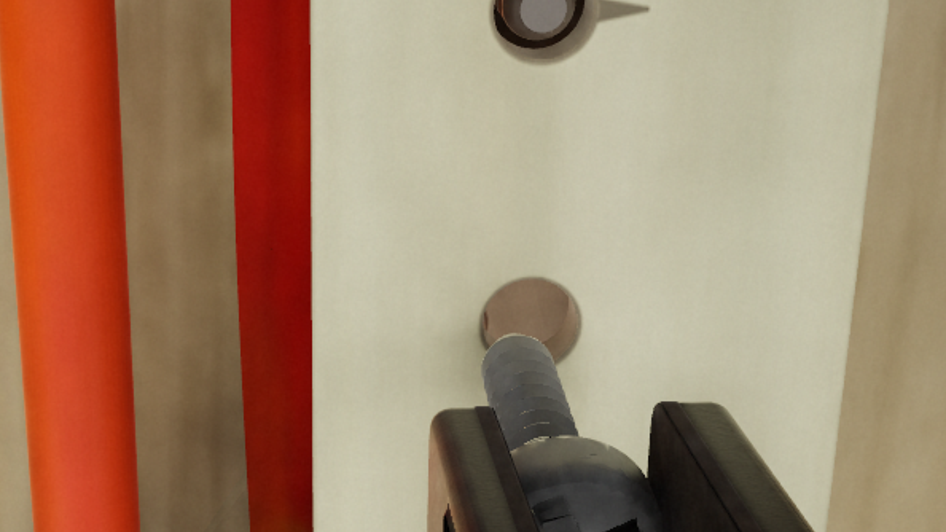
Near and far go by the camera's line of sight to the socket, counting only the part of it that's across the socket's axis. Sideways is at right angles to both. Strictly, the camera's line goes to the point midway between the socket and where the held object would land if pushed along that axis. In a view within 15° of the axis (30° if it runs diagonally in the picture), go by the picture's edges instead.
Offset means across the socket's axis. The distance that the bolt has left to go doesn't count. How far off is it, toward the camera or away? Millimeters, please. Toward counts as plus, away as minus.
-2 mm

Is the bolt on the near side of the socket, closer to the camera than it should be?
No

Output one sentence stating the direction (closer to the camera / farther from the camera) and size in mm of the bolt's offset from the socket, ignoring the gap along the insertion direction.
The bolt is 2 mm farther from the camera.

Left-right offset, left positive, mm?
3 mm

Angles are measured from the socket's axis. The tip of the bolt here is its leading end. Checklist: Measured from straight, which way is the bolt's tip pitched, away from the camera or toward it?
The tip is pitched 4.0° toward the camera.

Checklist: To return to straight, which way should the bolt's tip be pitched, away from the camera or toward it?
The tip should be pitched 4.0° away from the camera.
